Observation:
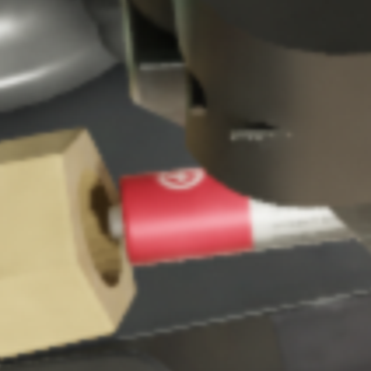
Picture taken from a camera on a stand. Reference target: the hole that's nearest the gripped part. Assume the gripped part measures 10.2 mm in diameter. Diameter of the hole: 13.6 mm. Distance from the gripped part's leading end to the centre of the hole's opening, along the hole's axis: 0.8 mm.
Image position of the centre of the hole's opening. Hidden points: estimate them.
(100,227)
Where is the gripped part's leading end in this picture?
(109,223)
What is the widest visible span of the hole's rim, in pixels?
123 px
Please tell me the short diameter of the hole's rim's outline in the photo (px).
34 px
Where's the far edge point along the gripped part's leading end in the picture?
(110,222)
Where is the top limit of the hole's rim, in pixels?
(87,167)
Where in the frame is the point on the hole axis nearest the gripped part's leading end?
(109,225)
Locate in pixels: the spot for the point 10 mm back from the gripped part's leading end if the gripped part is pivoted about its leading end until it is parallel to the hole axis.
(207,203)
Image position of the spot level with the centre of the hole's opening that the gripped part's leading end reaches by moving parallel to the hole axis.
(101,224)
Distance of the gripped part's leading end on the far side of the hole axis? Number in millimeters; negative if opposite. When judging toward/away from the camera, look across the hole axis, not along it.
+0.6
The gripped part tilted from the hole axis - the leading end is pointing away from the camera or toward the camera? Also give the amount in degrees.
toward, 12.3°
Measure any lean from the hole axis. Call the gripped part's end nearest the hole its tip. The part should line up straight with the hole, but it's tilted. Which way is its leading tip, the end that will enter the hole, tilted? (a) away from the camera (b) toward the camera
b
